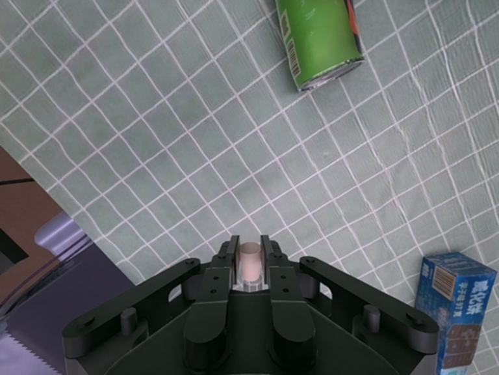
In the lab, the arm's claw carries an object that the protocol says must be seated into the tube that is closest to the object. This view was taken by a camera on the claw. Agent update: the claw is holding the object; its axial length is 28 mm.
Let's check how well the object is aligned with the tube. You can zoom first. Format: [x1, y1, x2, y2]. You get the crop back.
[220, 210, 320, 310]
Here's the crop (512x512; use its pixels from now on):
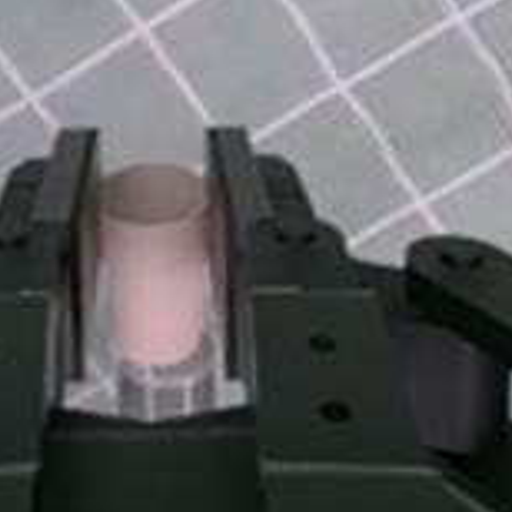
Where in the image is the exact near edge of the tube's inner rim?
(168, 376)
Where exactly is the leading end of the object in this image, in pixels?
(156, 334)
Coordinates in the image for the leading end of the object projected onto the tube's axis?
(166, 333)
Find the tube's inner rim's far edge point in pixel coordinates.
(165, 302)
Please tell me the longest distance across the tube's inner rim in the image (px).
99
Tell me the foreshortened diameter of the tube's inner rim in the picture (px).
73
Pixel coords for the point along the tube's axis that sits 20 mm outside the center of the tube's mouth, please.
(164, 237)
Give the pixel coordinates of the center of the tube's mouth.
(166, 337)
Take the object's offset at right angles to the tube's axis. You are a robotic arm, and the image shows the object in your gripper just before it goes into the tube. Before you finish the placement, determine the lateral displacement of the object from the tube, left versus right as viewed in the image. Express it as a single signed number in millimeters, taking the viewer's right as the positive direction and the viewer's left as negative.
-2 mm
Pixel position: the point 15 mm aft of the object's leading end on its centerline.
(154, 259)
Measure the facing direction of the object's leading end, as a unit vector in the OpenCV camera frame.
[0.02, 0.97, 0.25]
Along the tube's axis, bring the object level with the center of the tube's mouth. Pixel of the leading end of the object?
(156, 338)
